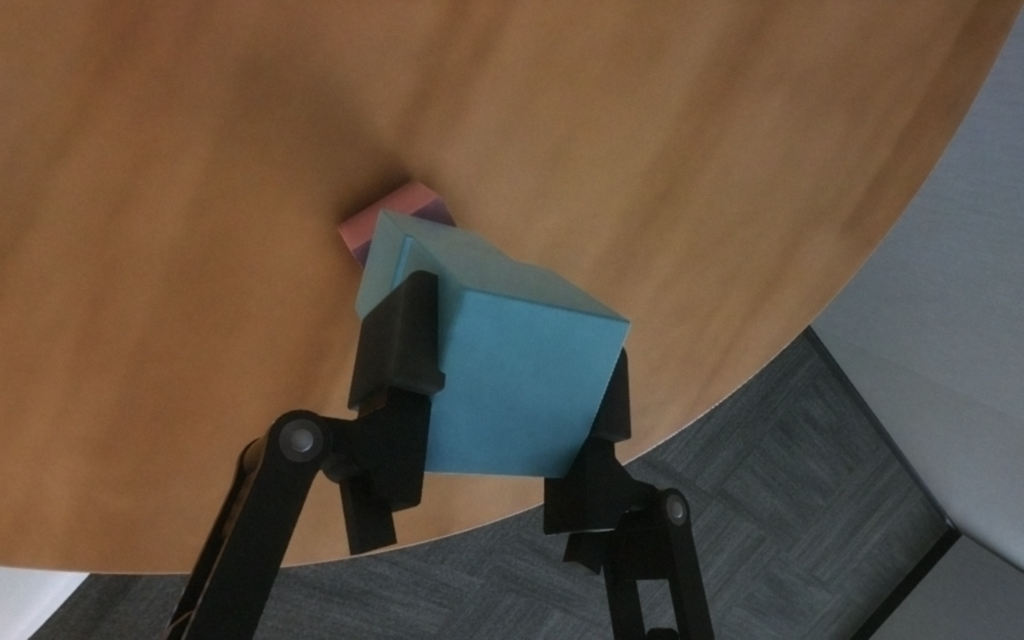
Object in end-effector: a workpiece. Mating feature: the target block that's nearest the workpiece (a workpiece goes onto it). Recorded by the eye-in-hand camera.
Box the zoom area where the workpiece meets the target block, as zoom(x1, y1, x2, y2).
zoom(240, 70, 580, 410)
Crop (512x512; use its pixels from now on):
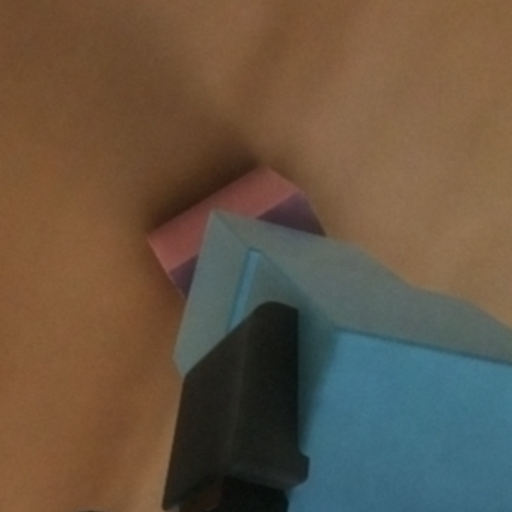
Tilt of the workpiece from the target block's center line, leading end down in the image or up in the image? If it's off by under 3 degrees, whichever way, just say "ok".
ok
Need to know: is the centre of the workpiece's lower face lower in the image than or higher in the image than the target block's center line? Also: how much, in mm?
8 mm higher
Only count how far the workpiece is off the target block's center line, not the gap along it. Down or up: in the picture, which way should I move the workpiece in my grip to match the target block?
down
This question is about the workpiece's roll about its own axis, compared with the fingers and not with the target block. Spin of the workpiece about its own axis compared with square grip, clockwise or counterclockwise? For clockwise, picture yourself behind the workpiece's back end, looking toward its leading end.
Counterclockwise
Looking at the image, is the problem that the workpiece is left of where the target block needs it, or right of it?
It's left of it.
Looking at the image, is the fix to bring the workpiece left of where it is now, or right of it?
The fix is to bring it right.
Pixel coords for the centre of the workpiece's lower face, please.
(337, 382)
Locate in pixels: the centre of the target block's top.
(311, 353)
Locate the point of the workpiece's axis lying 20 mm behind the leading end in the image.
(392, 447)
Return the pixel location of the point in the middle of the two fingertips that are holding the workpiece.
(390, 422)
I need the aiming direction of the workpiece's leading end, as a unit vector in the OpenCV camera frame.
[-0.38, -0.36, 0.85]
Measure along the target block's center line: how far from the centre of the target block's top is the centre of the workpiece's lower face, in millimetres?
30 mm
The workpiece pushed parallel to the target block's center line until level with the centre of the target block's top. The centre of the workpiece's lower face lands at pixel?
(278, 313)
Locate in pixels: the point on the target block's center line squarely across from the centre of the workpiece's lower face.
(374, 428)
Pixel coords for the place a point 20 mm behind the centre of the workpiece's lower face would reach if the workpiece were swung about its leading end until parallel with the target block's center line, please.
(394, 449)
